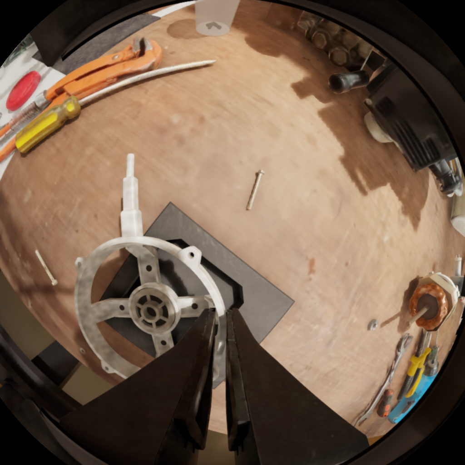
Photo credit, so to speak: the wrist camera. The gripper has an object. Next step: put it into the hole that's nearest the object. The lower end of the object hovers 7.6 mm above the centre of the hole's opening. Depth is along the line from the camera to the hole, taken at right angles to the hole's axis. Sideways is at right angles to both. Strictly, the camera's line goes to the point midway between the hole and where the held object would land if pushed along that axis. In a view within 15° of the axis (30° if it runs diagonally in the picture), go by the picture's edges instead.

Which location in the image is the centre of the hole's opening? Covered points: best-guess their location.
[180, 302]
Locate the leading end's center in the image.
[156, 306]
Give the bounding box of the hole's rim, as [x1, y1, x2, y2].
[115, 230, 251, 360]
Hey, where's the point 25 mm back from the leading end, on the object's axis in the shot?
[141, 321]
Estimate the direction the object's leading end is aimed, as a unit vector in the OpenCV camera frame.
[-0.02, 0.03, 1.00]
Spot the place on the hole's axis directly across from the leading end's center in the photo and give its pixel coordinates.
[179, 306]
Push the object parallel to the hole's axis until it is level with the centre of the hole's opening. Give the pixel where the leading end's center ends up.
[159, 302]
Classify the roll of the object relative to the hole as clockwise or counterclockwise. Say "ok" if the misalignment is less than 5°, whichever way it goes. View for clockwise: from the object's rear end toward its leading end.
ok
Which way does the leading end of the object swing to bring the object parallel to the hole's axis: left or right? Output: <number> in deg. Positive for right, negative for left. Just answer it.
-8
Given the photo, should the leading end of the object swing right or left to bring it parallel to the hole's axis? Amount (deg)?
left, 8°
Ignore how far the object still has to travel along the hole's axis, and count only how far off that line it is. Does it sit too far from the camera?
Yes.
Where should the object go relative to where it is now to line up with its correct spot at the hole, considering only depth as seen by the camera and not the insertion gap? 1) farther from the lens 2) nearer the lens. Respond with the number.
2
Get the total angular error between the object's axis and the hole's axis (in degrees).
8°
